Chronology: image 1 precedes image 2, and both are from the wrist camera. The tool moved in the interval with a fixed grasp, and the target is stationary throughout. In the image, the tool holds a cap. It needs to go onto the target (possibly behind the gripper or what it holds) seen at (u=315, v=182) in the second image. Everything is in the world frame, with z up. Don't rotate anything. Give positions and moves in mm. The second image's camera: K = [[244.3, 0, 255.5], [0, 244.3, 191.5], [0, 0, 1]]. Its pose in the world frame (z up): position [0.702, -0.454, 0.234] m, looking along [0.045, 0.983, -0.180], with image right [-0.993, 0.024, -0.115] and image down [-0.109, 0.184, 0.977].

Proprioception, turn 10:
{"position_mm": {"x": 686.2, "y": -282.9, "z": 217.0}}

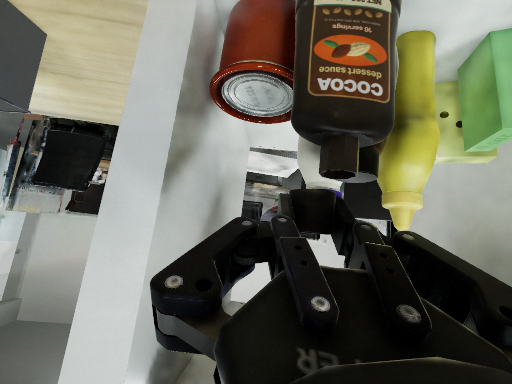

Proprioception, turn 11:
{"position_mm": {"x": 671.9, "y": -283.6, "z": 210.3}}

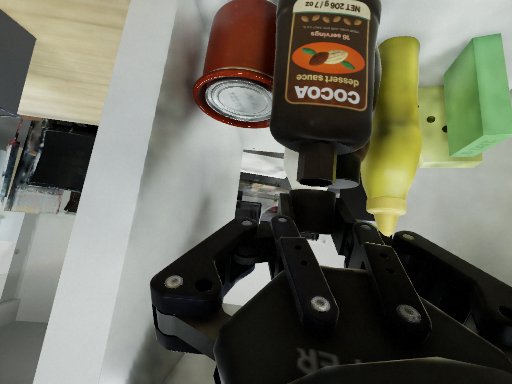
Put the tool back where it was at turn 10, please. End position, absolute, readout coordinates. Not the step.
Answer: {"x": 686.2, "y": -282.9, "z": 217.0}

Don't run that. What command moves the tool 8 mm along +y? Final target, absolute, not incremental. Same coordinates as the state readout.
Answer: {"x": 671.9, "y": -275.6, "z": 210.3}
